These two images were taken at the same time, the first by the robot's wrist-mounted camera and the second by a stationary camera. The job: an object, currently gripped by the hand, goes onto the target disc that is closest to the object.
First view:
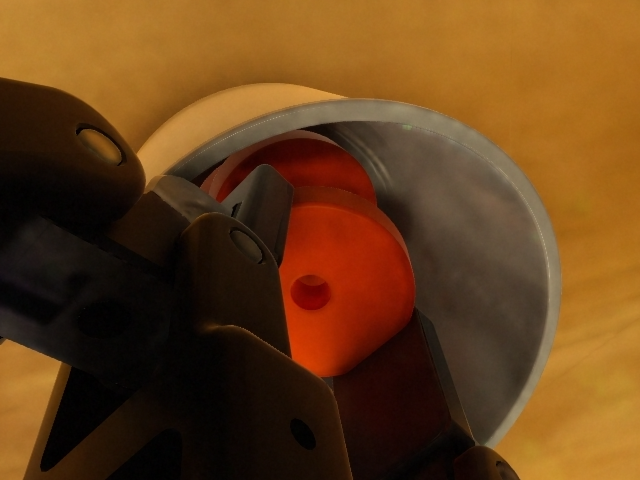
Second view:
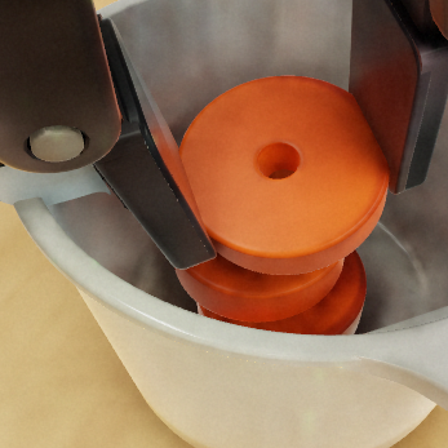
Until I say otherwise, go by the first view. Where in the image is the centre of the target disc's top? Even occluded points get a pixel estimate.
[298, 223]
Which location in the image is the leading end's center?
[317, 272]
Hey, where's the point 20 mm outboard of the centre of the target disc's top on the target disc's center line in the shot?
[325, 261]
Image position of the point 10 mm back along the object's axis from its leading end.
[316, 297]
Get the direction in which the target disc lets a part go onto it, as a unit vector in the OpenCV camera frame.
[-0.29, -0.38, 0.88]
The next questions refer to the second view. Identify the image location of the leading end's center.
[289, 184]
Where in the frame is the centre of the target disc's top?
[261, 221]
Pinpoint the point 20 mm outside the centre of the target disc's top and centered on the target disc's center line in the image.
[262, 148]
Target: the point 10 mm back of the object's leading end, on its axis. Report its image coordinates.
[284, 157]
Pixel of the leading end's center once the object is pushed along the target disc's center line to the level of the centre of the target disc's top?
[286, 229]
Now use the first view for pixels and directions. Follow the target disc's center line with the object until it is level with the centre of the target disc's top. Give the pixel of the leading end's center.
[300, 246]
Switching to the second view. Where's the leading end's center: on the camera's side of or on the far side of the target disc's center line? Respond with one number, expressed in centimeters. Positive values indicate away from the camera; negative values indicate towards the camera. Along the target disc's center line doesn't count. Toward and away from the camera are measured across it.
-0.20
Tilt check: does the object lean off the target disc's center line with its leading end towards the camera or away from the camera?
Away
